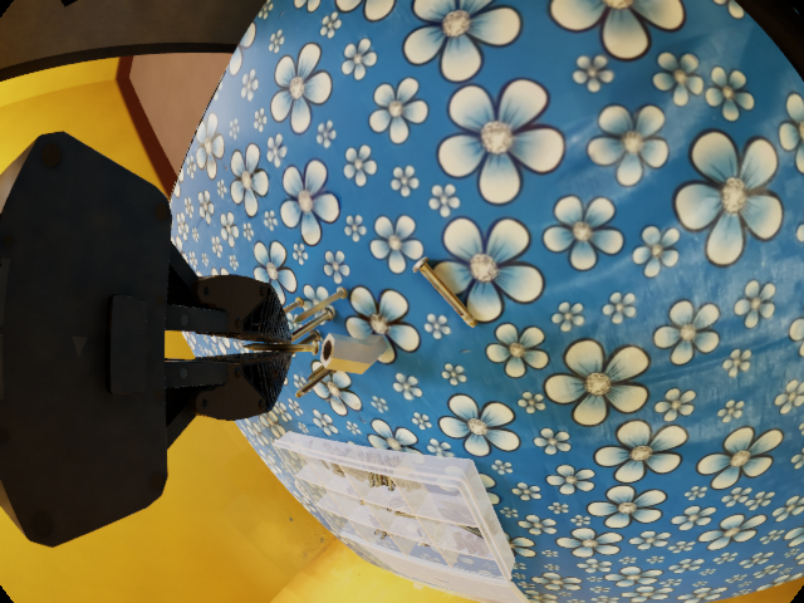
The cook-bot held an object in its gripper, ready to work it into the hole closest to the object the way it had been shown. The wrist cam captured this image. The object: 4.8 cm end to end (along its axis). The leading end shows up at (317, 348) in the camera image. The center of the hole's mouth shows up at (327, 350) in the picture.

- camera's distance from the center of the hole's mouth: 22.3 cm

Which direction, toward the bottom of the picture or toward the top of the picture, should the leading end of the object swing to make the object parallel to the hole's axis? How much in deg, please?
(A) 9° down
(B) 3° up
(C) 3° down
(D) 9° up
A

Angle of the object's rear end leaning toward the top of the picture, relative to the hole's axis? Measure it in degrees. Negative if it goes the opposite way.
-9
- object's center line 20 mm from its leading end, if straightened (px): (288, 342)
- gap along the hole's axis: 7.8 mm
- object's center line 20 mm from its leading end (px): (287, 347)
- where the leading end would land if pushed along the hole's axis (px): (329, 350)
